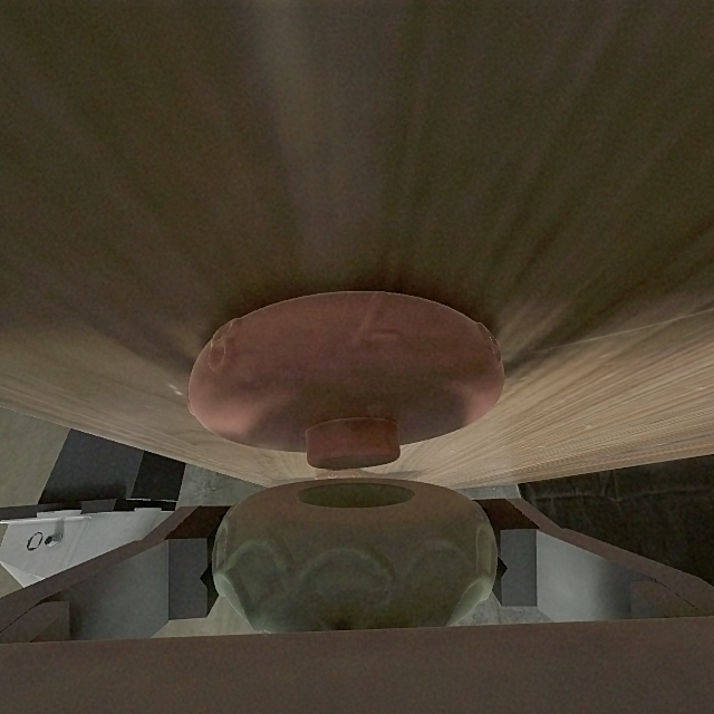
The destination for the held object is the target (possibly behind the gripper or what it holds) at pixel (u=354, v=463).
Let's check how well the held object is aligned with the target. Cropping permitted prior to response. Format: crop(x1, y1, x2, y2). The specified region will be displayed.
crop(190, 330, 570, 710)
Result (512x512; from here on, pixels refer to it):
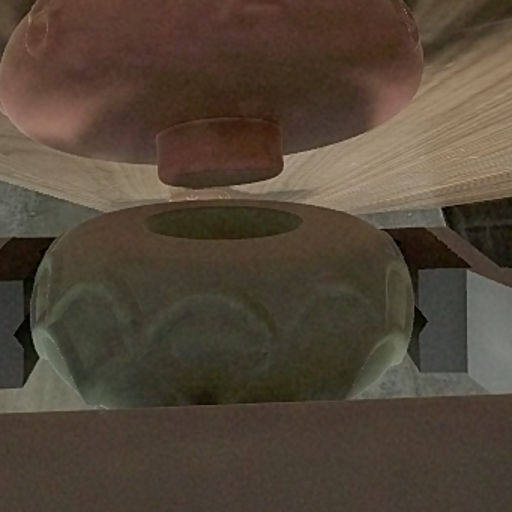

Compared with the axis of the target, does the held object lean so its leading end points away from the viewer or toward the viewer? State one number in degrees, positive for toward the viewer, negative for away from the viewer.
13

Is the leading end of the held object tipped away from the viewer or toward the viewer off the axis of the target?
toward

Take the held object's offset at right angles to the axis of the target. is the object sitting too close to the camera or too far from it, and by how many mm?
too far from the camera, 3.6 mm

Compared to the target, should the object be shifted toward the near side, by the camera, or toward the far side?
Toward the near side, 3.6 mm.

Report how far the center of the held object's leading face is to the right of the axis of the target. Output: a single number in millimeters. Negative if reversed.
-0.4

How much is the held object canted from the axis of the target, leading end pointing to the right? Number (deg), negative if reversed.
3
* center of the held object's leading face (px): (222, 219)
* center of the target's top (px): (221, 179)
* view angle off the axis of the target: 82°
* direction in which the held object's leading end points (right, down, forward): [-0.01, -0.96, 0.27]
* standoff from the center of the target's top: 7.1 mm
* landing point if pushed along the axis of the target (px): (220, 182)
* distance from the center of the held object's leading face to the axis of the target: 3.6 mm
